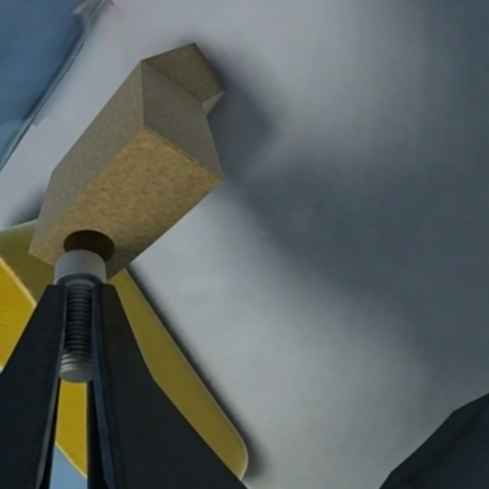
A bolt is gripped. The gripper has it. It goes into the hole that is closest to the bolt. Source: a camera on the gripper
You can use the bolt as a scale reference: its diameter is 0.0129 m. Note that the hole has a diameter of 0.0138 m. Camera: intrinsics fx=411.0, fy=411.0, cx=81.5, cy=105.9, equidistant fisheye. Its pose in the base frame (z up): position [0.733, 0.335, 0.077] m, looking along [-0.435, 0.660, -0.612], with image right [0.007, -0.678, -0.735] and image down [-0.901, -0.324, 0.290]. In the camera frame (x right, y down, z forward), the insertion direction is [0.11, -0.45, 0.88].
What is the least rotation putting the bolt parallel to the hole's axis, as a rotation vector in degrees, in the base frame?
[-5, 0, 0]
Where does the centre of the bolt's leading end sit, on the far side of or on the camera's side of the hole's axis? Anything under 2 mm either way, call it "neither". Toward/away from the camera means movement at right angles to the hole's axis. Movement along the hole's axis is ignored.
far side
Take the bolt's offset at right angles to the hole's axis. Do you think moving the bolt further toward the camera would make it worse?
No
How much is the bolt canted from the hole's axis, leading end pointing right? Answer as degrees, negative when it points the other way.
-5
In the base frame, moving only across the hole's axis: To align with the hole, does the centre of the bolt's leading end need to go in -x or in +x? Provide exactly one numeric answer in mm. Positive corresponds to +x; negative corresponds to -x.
3
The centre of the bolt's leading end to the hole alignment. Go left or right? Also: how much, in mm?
right, 2 mm
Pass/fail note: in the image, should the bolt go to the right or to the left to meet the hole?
To the right
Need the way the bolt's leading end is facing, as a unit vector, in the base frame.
[0.03, 0.72, -0.69]
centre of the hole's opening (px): (89, 247)
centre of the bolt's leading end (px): (80, 264)
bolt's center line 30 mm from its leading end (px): (77, 365)
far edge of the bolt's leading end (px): (78, 279)
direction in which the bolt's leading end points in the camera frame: [0.02, -0.46, 0.89]
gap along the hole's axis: 4 mm
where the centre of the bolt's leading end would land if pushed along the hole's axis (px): (82, 254)
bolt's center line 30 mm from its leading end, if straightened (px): (64, 364)
